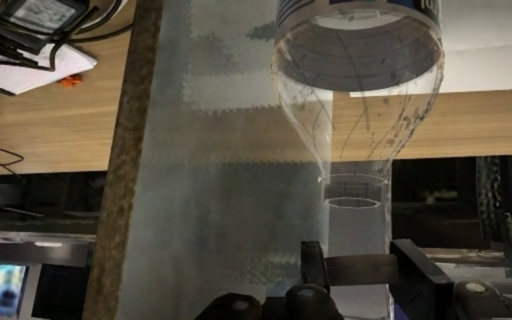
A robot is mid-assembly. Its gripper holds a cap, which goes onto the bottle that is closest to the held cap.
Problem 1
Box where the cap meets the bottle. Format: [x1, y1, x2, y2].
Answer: [310, 190, 430, 310]
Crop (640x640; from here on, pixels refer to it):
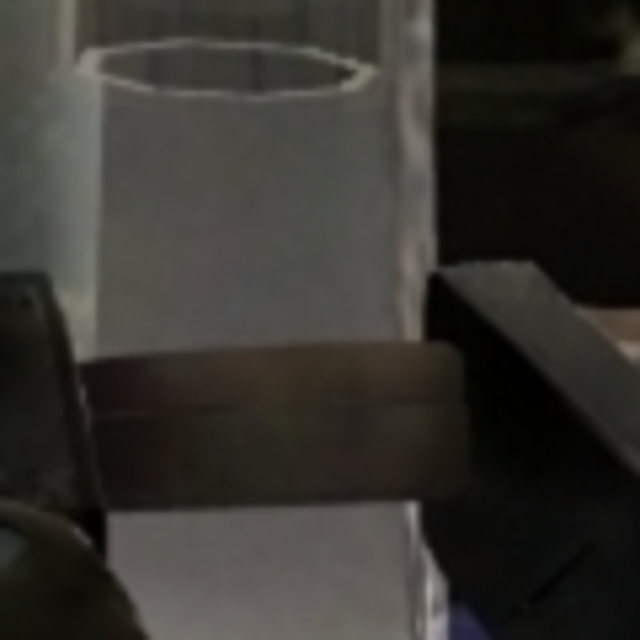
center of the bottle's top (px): (223, 71)
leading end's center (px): (255, 357)
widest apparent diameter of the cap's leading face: 402 px
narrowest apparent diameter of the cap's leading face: 21 px
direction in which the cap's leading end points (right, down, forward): [-0.04, -0.96, 0.27]
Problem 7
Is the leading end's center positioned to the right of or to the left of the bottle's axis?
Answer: right
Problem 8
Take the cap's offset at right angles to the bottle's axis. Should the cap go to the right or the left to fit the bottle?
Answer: It should go to the left.
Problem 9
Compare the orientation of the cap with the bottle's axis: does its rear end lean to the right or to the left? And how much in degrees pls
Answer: right, 7 degrees
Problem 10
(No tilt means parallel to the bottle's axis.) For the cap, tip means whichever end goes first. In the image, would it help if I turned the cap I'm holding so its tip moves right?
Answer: Yes
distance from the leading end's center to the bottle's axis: 3 mm
